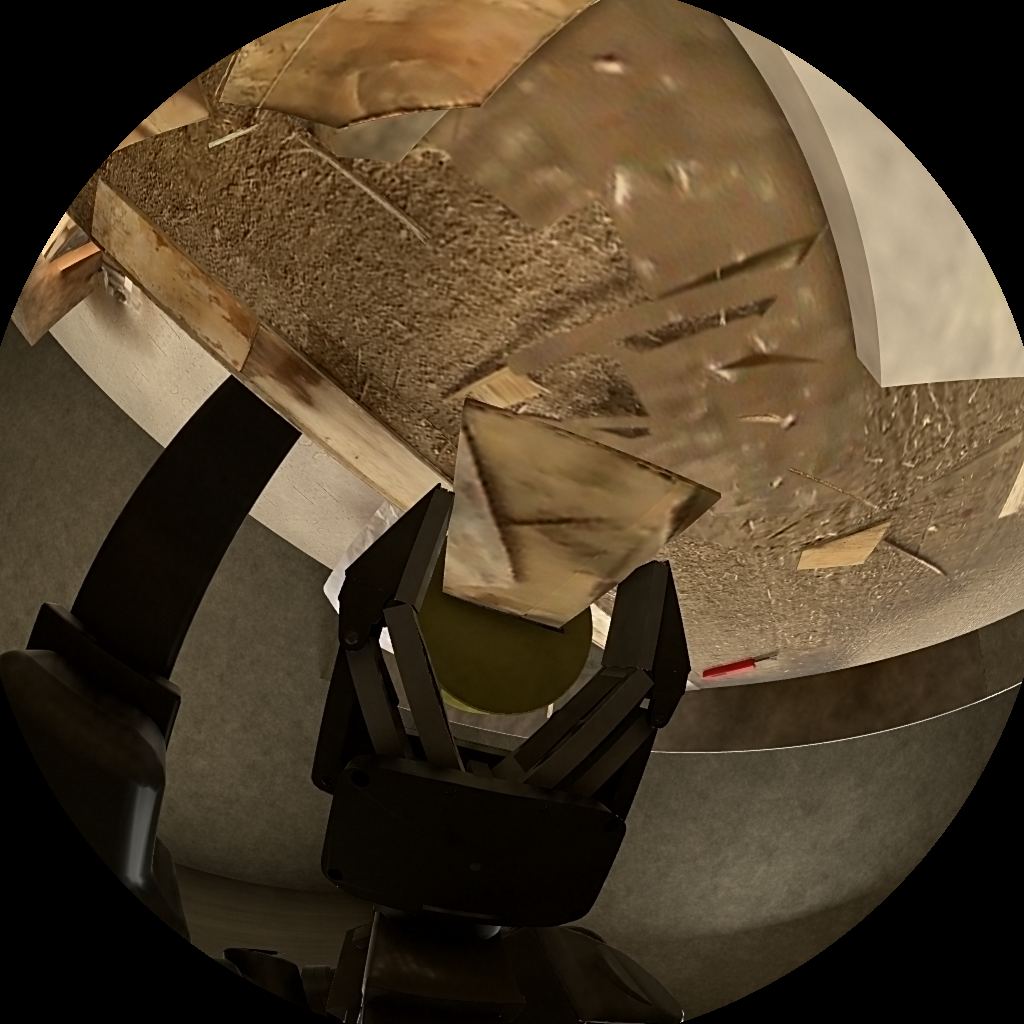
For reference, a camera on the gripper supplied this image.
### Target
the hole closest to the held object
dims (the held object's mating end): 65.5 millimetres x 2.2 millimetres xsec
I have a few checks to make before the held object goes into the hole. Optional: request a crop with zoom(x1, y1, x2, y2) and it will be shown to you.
zoom(350, 260, 800, 710)
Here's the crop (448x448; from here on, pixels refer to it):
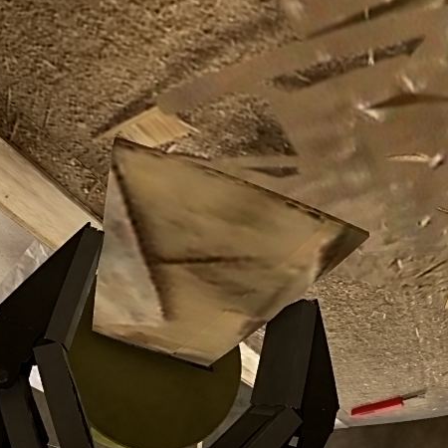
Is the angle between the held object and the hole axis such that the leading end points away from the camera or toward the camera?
away
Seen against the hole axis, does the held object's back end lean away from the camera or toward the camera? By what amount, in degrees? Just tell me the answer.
2° toward
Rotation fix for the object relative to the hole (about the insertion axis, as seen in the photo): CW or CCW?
CCW
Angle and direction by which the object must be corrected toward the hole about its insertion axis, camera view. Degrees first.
2° counterclockwise
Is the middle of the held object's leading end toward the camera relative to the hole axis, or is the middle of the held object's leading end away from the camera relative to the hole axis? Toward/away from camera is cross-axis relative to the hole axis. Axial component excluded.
toward
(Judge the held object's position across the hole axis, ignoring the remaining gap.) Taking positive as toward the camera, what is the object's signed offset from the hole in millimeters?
+7 mm
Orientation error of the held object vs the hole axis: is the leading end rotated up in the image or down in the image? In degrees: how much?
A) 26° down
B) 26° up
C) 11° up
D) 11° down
D
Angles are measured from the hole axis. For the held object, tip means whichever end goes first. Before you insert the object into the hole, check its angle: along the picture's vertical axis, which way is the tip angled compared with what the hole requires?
Down
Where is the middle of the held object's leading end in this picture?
[151, 348]
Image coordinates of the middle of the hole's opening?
[159, 352]
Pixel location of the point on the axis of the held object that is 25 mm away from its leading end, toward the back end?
[166, 326]
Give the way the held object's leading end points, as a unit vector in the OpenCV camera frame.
[-0.28, 0.60, 0.75]
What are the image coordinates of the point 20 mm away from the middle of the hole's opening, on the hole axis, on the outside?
[176, 343]
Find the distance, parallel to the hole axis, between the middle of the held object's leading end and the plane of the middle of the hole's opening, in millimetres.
8 mm
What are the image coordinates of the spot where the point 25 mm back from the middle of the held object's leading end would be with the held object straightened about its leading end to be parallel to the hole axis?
[173, 334]
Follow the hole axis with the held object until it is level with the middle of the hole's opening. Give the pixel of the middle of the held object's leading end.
[145, 351]
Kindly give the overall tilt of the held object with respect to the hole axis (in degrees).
11
